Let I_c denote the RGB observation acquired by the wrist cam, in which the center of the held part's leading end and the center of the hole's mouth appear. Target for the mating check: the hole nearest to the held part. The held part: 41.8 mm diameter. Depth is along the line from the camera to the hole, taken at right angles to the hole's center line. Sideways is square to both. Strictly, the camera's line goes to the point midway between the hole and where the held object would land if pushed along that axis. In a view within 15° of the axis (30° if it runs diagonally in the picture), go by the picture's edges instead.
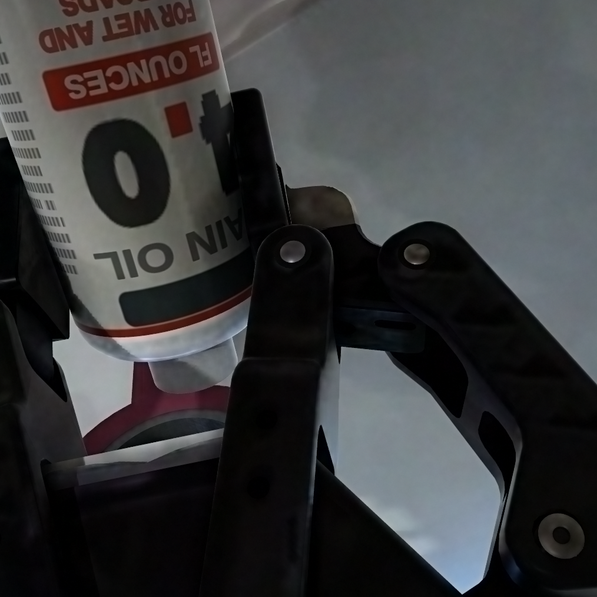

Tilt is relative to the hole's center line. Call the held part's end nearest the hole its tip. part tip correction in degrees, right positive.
4

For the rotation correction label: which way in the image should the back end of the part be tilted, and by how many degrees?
Left, 4°

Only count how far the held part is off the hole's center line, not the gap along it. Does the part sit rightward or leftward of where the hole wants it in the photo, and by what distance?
Rightward, 14.8 mm

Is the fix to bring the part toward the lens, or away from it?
Toward the lens, 4.3 mm.

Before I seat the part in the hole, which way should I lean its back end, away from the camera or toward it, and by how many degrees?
Toward the camera, by 15 degrees.
